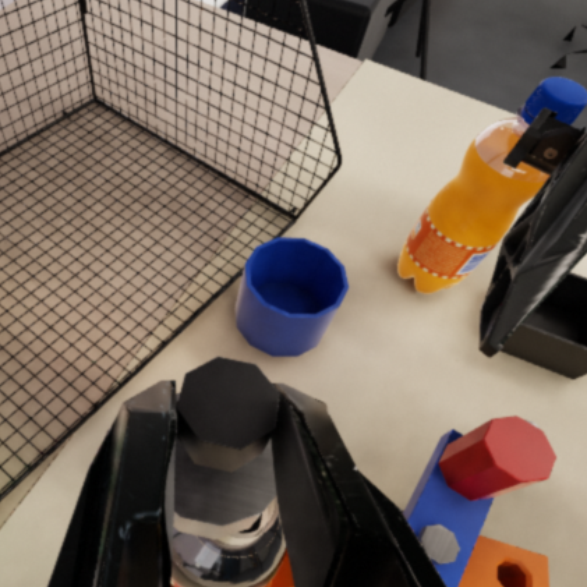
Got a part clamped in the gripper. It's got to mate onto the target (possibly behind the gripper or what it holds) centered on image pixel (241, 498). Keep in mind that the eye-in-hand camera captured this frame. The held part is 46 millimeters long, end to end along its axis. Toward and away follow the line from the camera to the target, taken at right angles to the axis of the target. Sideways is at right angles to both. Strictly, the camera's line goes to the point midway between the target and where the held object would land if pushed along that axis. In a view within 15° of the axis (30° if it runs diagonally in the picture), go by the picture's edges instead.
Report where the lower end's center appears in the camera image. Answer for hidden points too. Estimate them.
(210, 471)

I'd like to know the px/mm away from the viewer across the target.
3.1

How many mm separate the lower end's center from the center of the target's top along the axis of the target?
11.6 mm

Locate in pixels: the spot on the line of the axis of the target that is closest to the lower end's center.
(247, 489)

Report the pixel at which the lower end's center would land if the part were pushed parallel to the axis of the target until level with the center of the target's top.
(207, 482)

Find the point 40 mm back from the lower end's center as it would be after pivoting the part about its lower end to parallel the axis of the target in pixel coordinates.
(226, 418)

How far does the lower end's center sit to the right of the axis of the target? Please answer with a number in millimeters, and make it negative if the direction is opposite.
-12.1

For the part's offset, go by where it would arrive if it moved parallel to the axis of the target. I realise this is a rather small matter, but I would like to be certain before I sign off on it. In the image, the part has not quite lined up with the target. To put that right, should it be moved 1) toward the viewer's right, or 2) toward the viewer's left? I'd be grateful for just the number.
1

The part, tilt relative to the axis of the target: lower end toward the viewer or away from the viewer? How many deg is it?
toward, 1°
